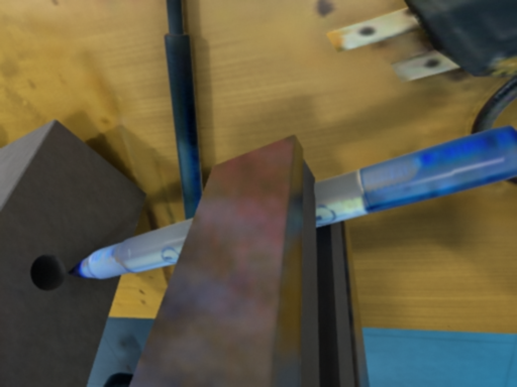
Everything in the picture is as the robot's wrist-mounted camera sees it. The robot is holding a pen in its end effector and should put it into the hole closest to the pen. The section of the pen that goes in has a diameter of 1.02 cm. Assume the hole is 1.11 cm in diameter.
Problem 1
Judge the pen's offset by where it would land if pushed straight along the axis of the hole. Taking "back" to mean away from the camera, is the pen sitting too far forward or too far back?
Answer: too far back
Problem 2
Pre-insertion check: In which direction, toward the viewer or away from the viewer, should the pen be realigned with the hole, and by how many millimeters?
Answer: Toward the viewer, 6 mm
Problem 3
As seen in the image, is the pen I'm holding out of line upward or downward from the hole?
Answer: downward
